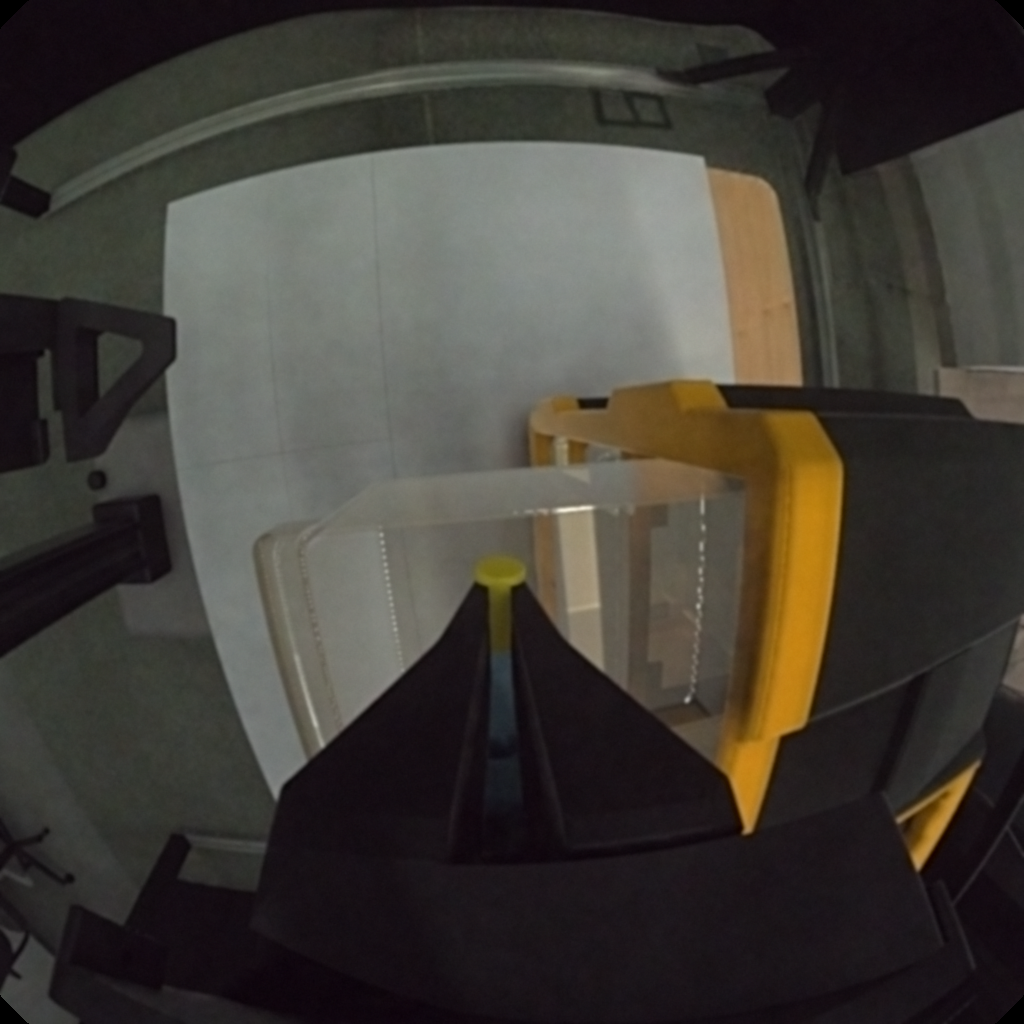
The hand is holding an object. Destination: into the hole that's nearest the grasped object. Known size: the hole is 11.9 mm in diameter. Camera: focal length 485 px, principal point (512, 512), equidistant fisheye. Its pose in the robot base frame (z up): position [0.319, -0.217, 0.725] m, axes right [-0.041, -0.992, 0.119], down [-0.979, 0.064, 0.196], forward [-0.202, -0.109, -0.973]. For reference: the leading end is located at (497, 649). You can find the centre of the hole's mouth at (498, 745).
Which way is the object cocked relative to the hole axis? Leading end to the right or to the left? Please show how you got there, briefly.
Leading end at (497, 649)
20 mm back along its center line: (499, 581)
If it were straight, that would be at (493, 575)
The difference has a component of 5.5 px to the right
At about 4.25 px/mm, that's 5.5 / 4.25 = 1.3 mm
Its rear end leans asin(1.3 / 20) = 4° that way, so its leading end points to the left
Answer: left
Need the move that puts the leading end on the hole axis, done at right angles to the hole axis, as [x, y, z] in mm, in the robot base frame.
[0.0, 2.0, 8.5]
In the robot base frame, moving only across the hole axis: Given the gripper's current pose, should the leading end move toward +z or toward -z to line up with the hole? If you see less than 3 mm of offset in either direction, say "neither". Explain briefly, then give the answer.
Move to the right ≈ -1.5 mm, along [0.00, -1.00, 0.06]
Move away from the viewer ≈ -8.6 mm, along [0.00, -0.06, -1.00]
z: -1.5 × 0.06 + -8.6 × -1.0 = 8.5 mm
Answer: +z
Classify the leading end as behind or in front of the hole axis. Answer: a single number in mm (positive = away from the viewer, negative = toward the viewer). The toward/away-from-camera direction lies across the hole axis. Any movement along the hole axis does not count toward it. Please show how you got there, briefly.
Leading end at (497, 649), hole at (498, 745)
Gap along the axis ≈ 24.2 mm
Pushed straight in, it lands at (502, 725)
Its miss has a component of 19.3 px away from the viewer
Scale that way ≈ 2.23 px/mm
Offset = 19.3 / 2.23 = 8.7 mm
Answer: 8.7
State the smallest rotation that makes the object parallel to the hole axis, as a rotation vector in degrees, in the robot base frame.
[0, 10, 3]
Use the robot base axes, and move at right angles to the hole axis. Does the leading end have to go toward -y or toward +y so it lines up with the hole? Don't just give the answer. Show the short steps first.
Move to the right ≈ -1.5 mm, along [0.00, -1.00, 0.06]
Move away from the viewer ≈ -8.6 mm, along [0.00, -0.06, -1.00]
y: -1.5 × -1.0 + -8.6 × -0.06 = 2.0 mm
Answer: +y
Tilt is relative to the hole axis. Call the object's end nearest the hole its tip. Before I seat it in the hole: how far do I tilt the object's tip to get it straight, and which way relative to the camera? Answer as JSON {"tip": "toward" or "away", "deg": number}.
{"tip": "toward", "deg": 10}
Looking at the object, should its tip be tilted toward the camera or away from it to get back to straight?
toward
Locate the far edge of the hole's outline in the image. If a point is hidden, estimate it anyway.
(497, 731)
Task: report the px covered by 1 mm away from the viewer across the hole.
2.3
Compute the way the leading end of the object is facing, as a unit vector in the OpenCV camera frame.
[-0.03, 0.93, 0.37]
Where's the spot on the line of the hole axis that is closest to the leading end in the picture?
(492, 666)
